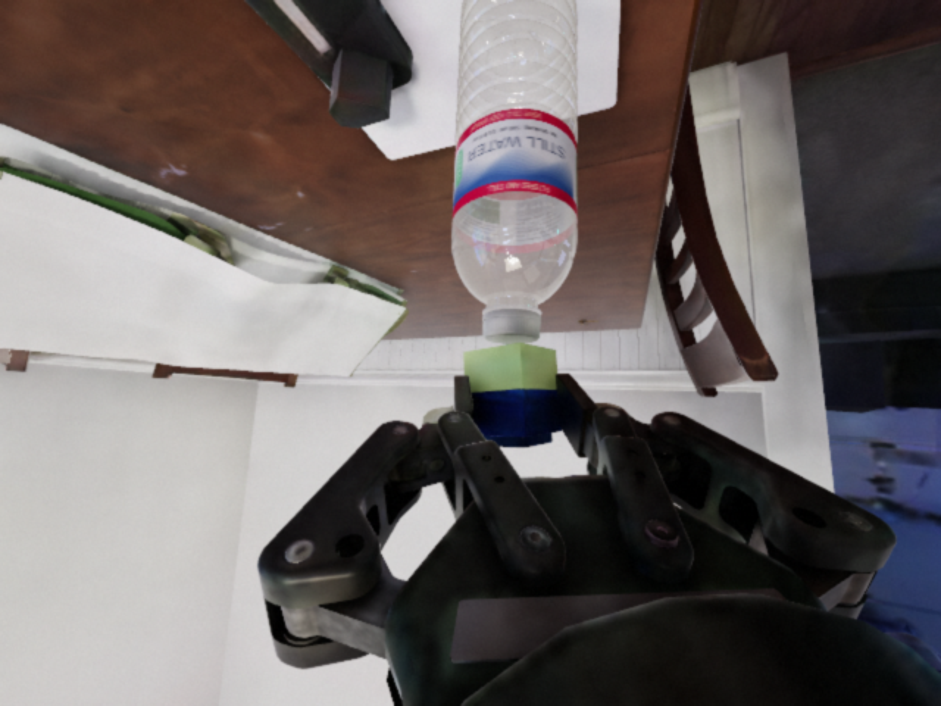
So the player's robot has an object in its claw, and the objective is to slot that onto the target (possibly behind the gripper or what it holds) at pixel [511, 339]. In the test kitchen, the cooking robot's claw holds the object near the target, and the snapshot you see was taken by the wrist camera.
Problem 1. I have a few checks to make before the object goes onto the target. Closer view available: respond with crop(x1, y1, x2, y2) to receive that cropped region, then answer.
crop(430, 280, 610, 460)
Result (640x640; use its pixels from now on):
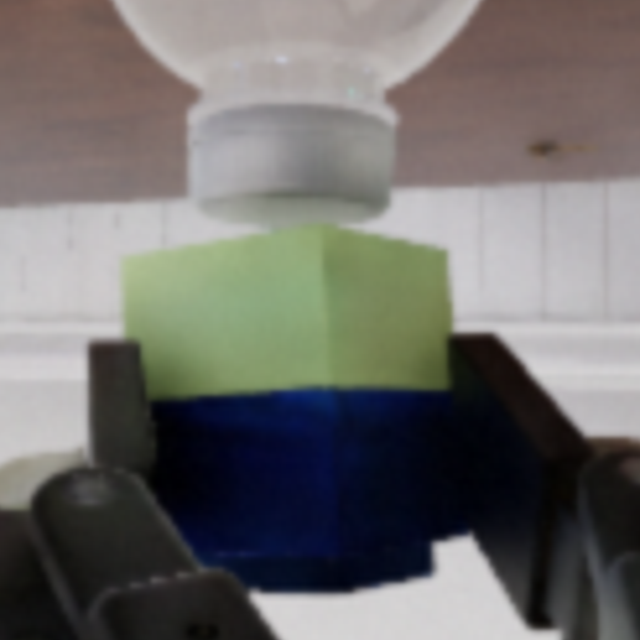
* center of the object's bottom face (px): (285, 252)
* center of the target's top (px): (289, 213)
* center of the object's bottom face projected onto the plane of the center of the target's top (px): (286, 207)
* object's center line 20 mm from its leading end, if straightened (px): (282, 402)
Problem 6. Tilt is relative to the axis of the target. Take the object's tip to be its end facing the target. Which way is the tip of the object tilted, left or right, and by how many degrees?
Left, 4 degrees
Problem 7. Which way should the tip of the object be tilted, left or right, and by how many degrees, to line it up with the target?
Right, 4 degrees
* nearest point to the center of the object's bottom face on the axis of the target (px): (288, 257)
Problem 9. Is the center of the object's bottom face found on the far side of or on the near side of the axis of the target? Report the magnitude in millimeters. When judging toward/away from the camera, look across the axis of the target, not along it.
Can't tell exactly from this view: somewhere between 18.0 mm to the near side and 2.0 mm to the near side. A closer look or another angle would help.
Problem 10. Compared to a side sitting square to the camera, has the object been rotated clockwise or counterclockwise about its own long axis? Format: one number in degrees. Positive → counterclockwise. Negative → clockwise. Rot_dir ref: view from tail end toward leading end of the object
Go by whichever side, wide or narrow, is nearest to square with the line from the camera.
34
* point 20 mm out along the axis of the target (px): (286, 357)
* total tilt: 4°
